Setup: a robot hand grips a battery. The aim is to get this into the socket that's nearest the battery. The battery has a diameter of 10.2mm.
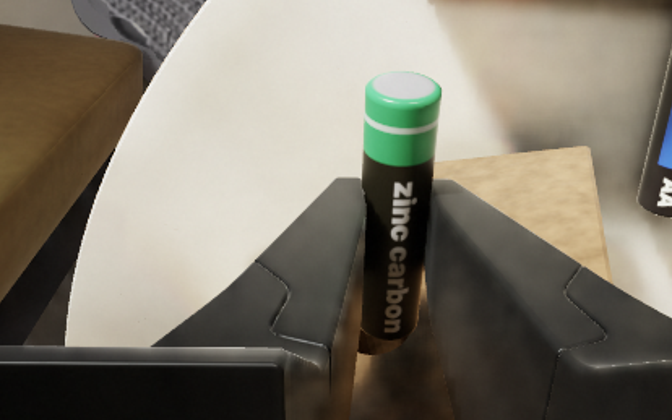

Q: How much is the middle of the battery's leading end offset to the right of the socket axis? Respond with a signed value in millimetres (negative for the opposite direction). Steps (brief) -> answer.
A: Leading end at [386, 324], socket at [378, 332]
Gap along the axis ≈ 3.0 mm
Pushed straight in, it lands at [389, 338]
Its miss has a component of 9.7 px to the right
Scale that way ≈ 5.85 px/mm
Offset = 9.7 / 5.85 = 1.7 mm
=> +1.7

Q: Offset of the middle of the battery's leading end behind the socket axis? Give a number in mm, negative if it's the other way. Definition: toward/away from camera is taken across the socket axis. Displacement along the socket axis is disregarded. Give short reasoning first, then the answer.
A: Leading end at [386, 324], socket at [378, 332]
Gap along the axis ≈ 3.0 mm
Pushed straight in, it lands at [389, 338]
Its miss has a component of 8.4 px toward the viewer
Scale that way ≈ 3.72 px/mm
Offset = 8.4 / 3.72 = 2.3 mm
=> -2.3

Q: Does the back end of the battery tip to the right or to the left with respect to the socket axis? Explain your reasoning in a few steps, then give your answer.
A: Leading end at [386, 324]
30 mm back along its center line: [397, 174]
If it were straight, that would be at [346, 167]
The difference has a component of 46.7 px to the right
At about 6.8 px/mm, that's 46.7 / 6.8 = 6.9 mm
Its back end leans asin(6.9 / 30) = 13° that way, so its leading end points to the left
=> right

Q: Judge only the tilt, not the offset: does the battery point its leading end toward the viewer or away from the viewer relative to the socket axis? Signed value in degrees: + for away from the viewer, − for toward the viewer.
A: +9
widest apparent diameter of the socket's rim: 64 px
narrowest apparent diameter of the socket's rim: 41 px
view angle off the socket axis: 52°
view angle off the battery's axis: 45°
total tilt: 16°
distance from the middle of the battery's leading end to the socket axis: 2.8 mm
